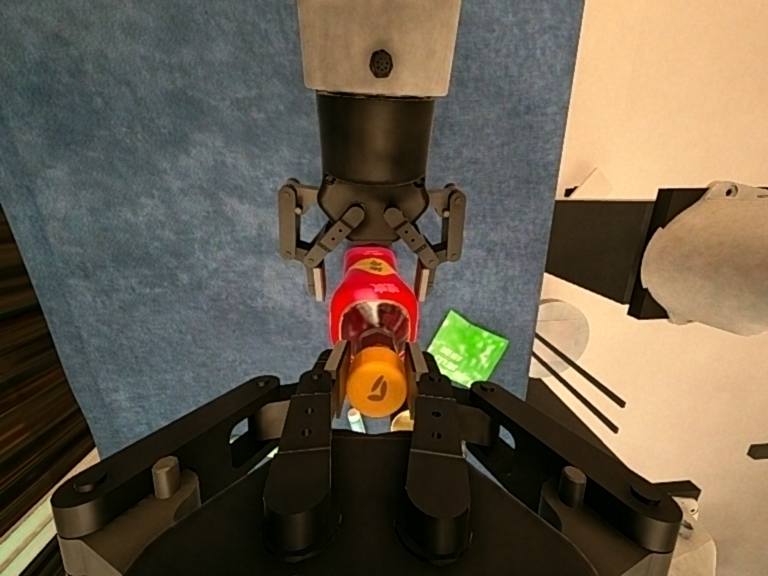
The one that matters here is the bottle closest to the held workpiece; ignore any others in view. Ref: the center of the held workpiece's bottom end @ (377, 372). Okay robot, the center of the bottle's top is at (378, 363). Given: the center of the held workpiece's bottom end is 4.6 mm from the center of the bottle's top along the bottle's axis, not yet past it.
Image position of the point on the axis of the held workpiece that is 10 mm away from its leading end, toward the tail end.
(376, 382)

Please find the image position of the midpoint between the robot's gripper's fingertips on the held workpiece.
(377, 363)

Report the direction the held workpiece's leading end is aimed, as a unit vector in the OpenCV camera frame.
[-0.01, -0.21, 0.98]

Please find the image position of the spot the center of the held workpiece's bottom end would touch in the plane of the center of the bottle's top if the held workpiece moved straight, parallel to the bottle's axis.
(376, 367)

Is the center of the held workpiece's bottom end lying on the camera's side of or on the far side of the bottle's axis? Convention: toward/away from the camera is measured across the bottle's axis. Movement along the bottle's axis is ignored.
far side

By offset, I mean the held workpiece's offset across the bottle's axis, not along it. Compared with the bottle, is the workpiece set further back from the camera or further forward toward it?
Further back
